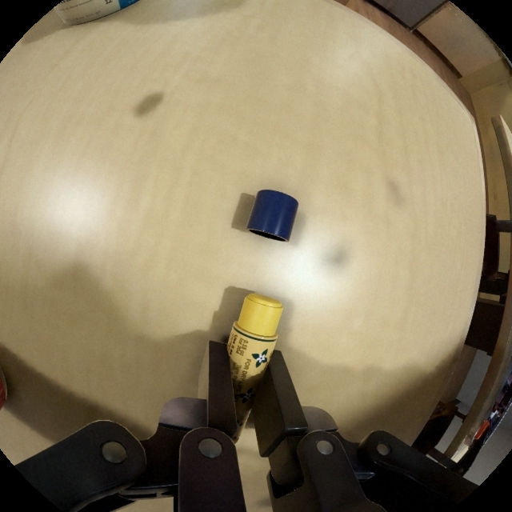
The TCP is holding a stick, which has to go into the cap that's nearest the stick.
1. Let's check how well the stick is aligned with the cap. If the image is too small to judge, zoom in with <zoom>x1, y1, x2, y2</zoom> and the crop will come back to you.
<zoom>140, 180, 410, 450</zoom>
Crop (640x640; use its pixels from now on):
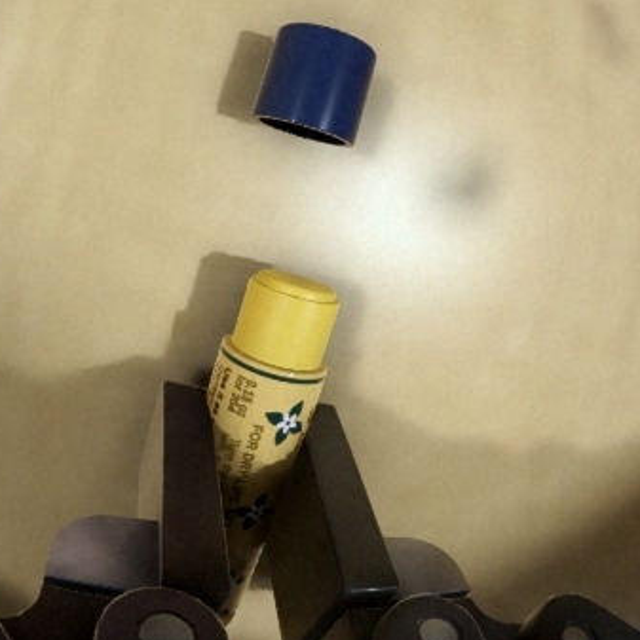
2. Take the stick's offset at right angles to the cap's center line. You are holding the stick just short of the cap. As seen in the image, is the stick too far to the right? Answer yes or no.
Yes
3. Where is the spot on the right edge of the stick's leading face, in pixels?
[342, 292]
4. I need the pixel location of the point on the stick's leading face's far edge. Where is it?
[298, 273]
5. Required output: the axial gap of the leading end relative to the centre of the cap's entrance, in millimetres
20.8
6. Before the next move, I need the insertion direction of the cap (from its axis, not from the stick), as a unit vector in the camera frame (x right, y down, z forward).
[0.28, -0.96, 0.02]
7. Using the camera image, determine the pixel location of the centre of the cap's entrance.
[302, 131]
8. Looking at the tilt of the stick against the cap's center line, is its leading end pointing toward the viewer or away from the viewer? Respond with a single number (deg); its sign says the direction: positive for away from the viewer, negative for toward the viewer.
1
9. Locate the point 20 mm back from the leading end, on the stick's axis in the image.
[259, 403]
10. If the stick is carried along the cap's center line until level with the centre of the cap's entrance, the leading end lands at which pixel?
[339, 140]
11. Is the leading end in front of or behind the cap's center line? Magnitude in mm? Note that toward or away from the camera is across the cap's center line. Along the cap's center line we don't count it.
Unclear from this view: somewhere between 4.0 mm in front and 6.0 mm behind. I'd look again from closer, or from another side.
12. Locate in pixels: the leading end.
[298, 279]
